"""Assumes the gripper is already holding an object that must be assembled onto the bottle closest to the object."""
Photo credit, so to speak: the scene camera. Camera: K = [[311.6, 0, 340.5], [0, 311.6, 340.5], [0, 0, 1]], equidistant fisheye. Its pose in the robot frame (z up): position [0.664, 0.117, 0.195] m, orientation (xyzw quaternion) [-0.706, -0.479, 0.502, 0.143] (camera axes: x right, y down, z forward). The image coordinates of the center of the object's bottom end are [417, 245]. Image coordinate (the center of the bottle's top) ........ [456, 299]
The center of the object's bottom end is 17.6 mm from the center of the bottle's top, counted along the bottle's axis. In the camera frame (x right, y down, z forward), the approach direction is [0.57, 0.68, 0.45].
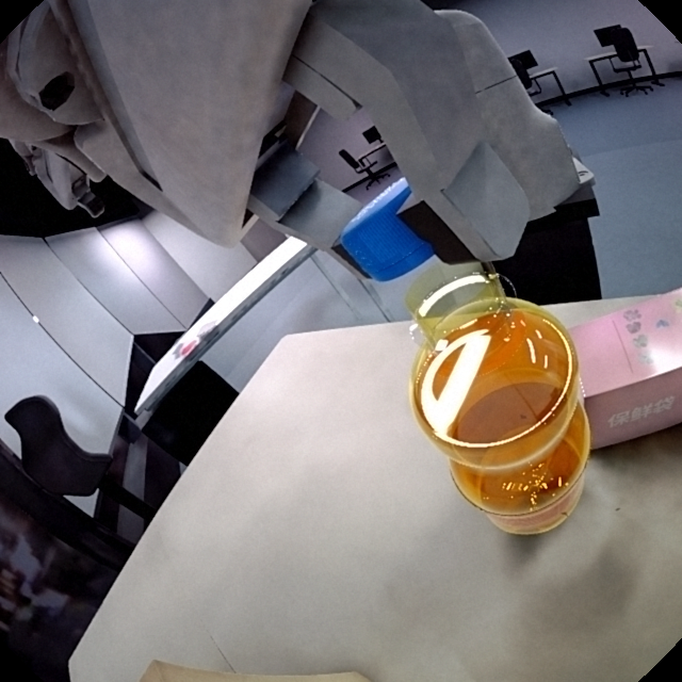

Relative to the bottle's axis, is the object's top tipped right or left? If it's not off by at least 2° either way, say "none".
left

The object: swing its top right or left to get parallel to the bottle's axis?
right

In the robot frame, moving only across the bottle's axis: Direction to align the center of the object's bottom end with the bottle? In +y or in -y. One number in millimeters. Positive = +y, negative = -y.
1.8

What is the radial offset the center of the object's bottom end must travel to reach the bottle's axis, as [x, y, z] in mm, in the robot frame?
[2.4, 1.8, 0.0]

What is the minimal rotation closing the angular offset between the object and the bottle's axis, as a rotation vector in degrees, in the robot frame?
[-7, 5, 0]

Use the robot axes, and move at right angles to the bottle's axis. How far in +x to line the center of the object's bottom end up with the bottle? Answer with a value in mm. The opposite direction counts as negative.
2.4

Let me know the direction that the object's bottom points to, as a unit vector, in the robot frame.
[0.09, 0.13, -0.99]

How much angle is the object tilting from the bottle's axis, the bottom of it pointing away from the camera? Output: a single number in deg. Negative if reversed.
-5

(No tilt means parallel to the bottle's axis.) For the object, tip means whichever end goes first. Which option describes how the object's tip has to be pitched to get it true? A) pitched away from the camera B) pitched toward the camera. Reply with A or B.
A

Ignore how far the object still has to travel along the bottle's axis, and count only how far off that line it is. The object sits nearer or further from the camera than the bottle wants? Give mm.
Further, 2.2 mm.

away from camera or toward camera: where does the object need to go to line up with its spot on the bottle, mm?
toward camera, 2.2 mm

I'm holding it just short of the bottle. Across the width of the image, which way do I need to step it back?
To the right.

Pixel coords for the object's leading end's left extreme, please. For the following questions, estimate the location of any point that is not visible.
[374, 278]

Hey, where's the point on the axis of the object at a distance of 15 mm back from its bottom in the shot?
[378, 198]

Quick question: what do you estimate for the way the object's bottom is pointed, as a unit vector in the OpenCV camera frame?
[0.67, 0.66, 0.34]

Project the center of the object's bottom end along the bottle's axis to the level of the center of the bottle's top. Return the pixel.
[447, 298]
